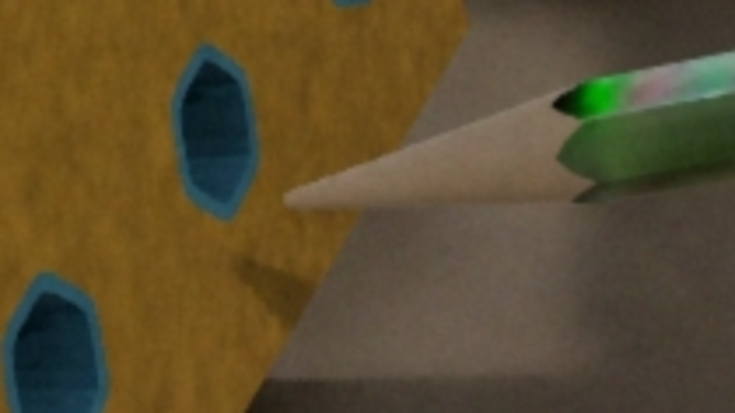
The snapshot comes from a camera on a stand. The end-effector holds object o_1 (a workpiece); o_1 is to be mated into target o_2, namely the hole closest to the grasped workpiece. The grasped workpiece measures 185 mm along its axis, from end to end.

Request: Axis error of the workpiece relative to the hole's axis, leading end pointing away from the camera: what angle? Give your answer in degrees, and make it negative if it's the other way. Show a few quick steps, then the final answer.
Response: If it were straight, the workpiece would be seen about 62° from end-on
It's seen about 73° from end-on
Its rear end leans 73 - 62 = 11° away from the camera, so its leading end points toward the camera
Answer: -11

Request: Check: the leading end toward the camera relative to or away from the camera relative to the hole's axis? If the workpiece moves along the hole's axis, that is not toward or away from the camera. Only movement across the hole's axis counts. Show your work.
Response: Leading end at [286, 201], hole at [216, 132]
Gap along the axis ≈ 7.0 mm
Pushed straight in, it lands at [191, 206]
Its miss has a component of 28.6 px toward the camera
Scale that way ≈ 7.53 px/mm
Offset = 28.6 / 7.53 = 3.8 mm
Answer: Toward

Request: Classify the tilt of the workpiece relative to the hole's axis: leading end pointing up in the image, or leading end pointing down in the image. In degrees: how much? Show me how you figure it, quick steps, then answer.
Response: Leading end at [286, 201]
20 mm back along its center line: [598, 142]
If it were straight, that would be at [585, 185]
The difference has a component of 41.6 px up in the image
At about 16.68 px/mm, that's 41.6 / 16.68 = 2.5 mm
Its rear end leans asin(2.5 / 20) = 7° that way, so its leading end points down in the image
Answer: Down, 7°
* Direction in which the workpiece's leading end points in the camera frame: [-0.91, 0.16, 0.39]
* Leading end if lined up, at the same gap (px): [310, 125]
